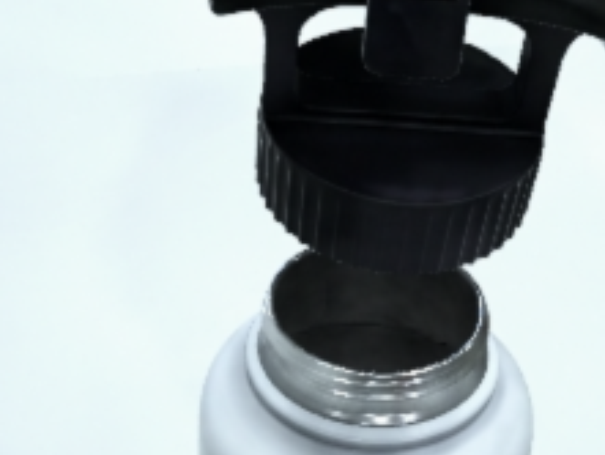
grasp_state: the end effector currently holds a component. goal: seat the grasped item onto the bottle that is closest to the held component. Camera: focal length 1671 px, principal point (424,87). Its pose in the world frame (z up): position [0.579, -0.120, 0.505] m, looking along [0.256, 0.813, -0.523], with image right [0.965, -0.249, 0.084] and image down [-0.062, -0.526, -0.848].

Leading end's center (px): (393,179)
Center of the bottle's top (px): (377,301)
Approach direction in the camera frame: [-0.08, 0.85, 0.52]
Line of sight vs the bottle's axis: 51°
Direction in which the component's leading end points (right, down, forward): [-0.13, 0.79, 0.60]
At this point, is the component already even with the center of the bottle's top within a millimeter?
No
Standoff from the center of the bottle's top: 38.2 mm
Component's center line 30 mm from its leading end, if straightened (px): (402,75)
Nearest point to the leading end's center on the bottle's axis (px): (388,180)
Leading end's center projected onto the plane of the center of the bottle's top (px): (382,300)
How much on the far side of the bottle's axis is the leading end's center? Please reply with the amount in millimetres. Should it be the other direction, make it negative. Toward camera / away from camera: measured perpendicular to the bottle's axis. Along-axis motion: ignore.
0.6
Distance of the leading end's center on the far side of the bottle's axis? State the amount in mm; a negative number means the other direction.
0.6
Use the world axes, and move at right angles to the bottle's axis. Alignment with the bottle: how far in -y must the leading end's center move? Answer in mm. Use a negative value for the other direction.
0.2
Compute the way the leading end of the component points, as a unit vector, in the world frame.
[-0.02, 0.11, -0.99]
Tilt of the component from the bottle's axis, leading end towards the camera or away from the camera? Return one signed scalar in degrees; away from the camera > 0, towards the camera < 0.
6
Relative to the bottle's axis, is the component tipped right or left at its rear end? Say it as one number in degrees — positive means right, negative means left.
3
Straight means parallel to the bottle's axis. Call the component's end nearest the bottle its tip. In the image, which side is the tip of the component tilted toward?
Left
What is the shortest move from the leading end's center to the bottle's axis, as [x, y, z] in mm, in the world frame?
[-1.3, -0.2, 0.0]
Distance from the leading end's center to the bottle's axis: 1.3 mm
